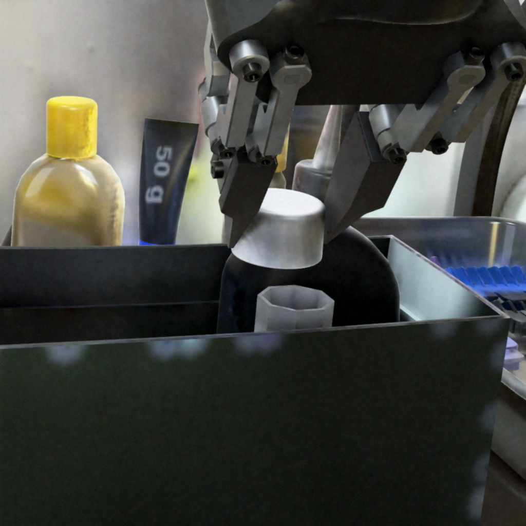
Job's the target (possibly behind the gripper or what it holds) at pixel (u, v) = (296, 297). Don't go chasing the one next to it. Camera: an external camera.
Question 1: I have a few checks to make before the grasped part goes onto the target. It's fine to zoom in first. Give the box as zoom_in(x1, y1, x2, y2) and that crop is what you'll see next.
zoom_in(170, 150, 380, 360)
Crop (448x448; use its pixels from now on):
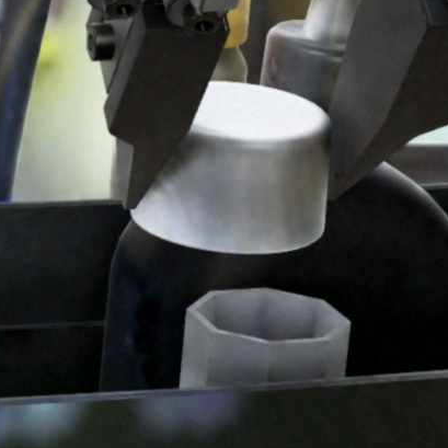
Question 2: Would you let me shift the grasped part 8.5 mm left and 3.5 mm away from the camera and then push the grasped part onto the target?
Not yet. That move goes the wrong way. Shift the grasped part 8.5 mm right and 3.5 mm away from the camera. Then push it straight on.
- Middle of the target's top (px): (270, 315)
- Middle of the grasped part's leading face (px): (227, 220)
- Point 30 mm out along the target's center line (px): (287, 143)
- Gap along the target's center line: 17.1 mm
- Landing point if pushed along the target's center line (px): (218, 317)
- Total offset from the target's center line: 9.2 mm
